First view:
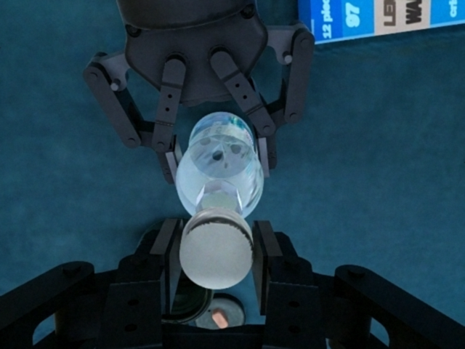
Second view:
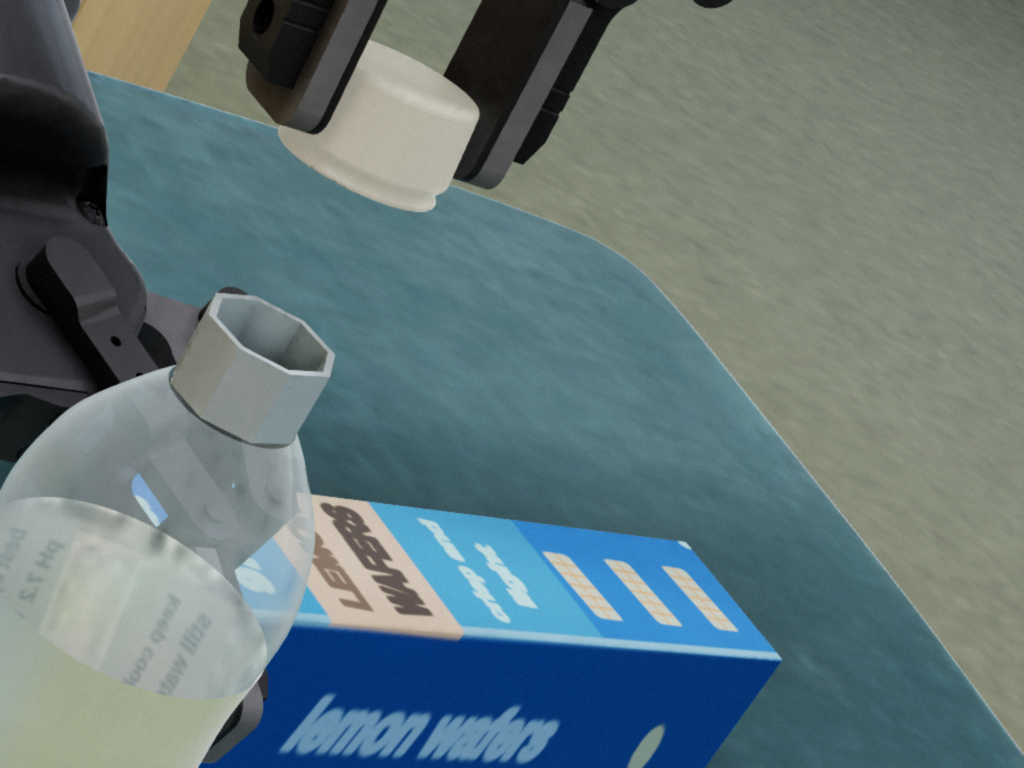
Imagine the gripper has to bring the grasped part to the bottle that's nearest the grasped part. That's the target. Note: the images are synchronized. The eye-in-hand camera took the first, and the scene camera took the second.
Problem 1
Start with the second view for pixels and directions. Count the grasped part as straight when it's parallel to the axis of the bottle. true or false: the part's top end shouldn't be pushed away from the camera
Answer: true
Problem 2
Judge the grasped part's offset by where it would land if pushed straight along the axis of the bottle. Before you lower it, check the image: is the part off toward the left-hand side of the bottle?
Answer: Yes
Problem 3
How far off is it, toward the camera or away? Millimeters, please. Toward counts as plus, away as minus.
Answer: -2 mm
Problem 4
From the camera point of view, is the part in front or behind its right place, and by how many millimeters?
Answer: Behind, 2 mm
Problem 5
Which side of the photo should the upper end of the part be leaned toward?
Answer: The right.
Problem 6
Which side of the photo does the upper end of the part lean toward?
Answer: The left.
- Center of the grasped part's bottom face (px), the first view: [217, 237]
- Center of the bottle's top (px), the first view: [218, 211]
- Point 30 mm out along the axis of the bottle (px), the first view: [217, 238]
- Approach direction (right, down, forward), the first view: [-0.02, -0.32, 0.95]
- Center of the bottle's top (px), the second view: [272, 334]
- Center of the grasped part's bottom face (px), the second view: [355, 168]
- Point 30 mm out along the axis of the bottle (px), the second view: [351, 195]
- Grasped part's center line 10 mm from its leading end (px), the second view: [381, 118]
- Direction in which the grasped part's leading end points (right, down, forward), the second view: [-0.45, 0.85, 0.29]
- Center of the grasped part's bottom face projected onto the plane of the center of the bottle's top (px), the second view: [267, 325]
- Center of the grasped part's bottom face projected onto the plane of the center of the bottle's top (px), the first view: [218, 207]
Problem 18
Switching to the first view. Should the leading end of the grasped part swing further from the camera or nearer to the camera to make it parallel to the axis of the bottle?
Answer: Nearer
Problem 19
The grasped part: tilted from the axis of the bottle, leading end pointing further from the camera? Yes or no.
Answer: Yes
